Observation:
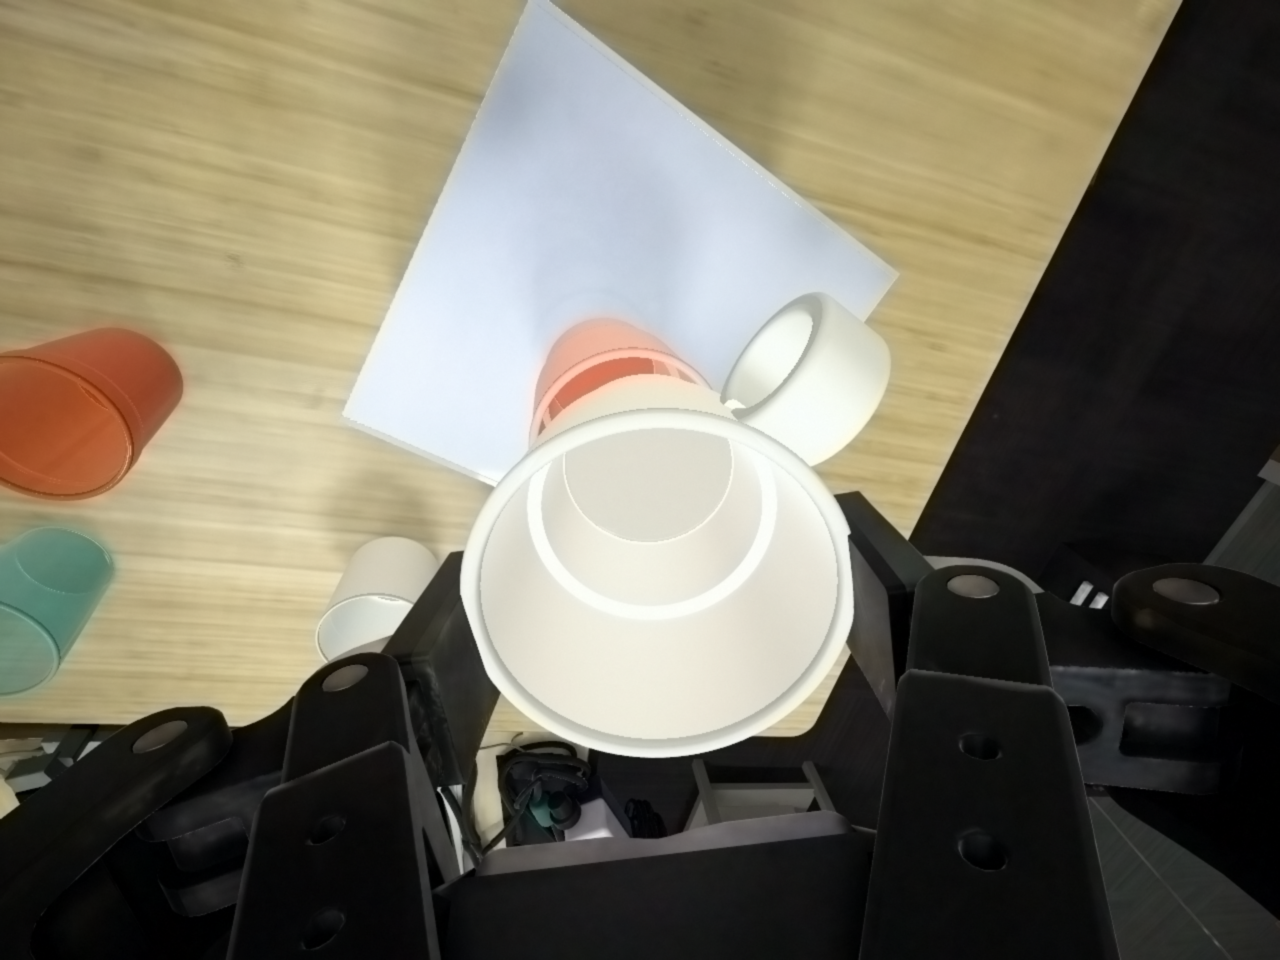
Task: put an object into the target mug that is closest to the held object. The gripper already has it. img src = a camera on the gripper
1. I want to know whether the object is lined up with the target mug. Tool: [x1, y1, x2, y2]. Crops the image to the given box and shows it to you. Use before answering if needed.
[430, 130, 1040, 740]
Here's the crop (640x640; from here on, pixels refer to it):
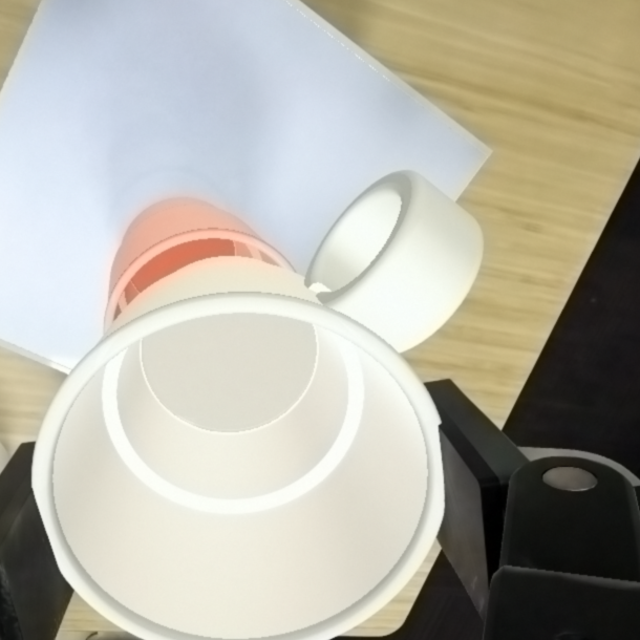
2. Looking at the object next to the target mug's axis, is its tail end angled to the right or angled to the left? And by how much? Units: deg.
left, 6°
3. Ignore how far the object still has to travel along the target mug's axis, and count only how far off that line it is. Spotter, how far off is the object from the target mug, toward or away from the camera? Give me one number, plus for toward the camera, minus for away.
+12.5 mm
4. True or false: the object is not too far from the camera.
True
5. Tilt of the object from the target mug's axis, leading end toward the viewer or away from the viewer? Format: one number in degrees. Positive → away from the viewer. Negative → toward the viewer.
11
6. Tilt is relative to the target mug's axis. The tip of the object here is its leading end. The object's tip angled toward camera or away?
away
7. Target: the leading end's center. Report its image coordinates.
(228, 350)
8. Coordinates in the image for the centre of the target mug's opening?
(209, 331)
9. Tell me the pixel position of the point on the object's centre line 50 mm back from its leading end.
(237, 447)
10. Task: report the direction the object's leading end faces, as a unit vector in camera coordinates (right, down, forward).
[-0.02, -0.36, 0.93]
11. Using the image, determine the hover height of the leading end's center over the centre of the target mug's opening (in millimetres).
37.1 mm
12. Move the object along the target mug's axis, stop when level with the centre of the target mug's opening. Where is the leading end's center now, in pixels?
(204, 291)
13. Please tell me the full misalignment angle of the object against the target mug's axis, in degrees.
13°
